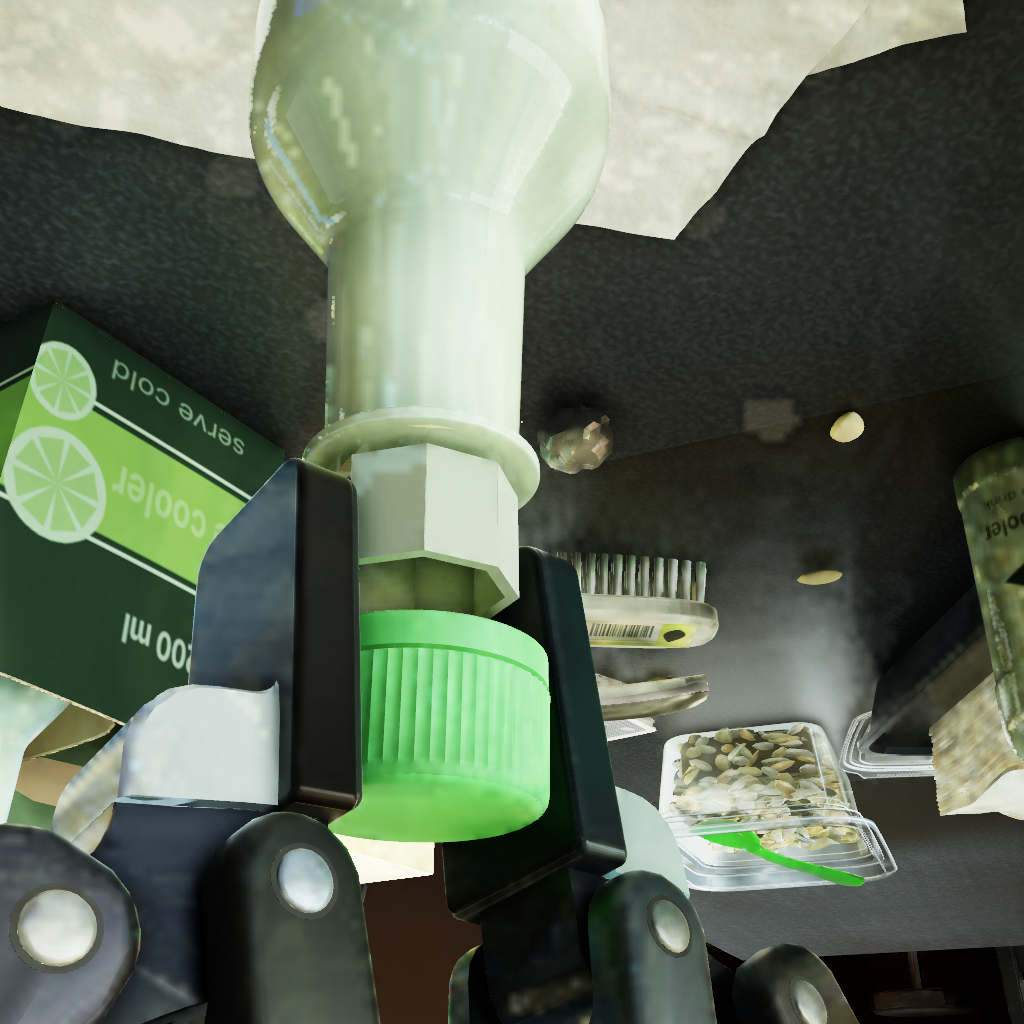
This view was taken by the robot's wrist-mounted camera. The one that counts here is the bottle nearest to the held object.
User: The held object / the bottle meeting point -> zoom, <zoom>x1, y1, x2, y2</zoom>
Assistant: <zoom>270, 500, 650, 880</zoom>
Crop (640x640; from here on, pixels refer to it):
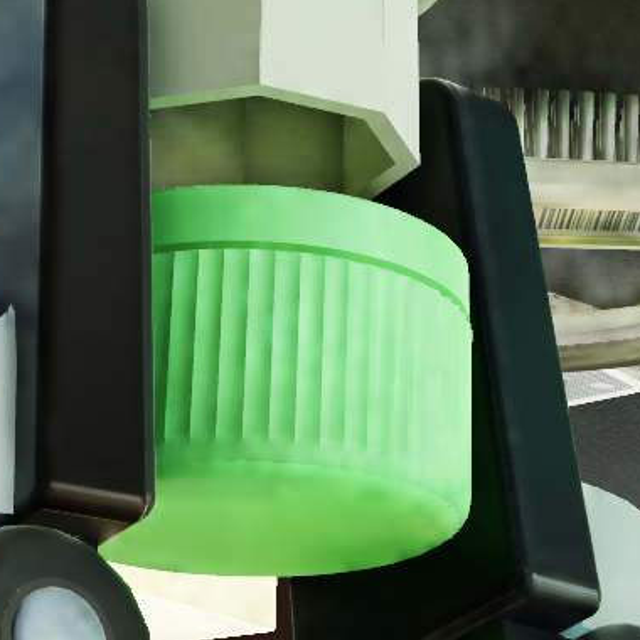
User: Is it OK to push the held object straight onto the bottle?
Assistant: Yes. It's lined up and straight, so push it straight on.
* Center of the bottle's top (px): (251, 159)
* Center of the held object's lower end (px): (253, 270)
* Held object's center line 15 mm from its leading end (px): (243, 516)
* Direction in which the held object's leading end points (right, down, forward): [0.00, -0.88, 0.48]
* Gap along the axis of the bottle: 7 mm
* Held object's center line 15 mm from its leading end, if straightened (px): (243, 517)
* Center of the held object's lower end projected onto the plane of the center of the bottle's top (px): (257, 163)
